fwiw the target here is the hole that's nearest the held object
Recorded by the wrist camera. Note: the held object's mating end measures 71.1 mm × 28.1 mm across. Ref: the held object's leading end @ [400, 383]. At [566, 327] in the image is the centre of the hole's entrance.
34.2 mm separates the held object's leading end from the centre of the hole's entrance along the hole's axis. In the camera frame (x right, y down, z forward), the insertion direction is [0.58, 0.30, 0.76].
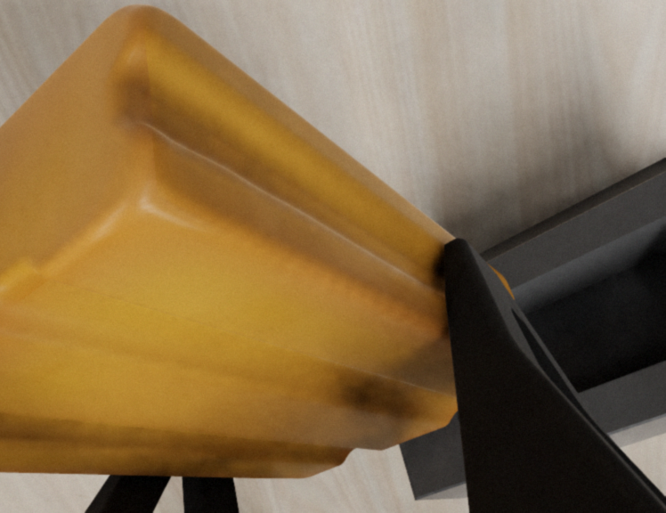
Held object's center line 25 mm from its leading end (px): [344, 367]
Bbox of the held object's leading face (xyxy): [287, 276, 553, 480]
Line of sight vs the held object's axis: 30 degrees
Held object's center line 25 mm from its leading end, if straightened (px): [344, 368]
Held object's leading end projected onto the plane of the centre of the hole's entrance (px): [455, 399]

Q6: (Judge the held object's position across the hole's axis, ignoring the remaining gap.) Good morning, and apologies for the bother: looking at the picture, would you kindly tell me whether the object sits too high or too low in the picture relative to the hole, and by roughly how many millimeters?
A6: Too low, by 31.6 mm

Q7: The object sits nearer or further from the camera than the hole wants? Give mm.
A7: Further, 20.5 mm.

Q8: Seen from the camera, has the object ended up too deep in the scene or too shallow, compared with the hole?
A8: Too deep

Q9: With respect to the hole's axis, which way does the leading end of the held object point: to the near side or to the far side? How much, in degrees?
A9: 0 degrees

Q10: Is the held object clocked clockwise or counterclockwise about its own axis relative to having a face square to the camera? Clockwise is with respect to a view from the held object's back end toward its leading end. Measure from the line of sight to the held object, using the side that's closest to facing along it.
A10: Counterclockwise

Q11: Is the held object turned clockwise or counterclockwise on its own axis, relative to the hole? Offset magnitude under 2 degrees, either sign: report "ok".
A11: ok

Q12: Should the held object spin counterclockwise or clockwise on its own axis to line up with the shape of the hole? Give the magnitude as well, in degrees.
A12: 1 degree counterclockwise
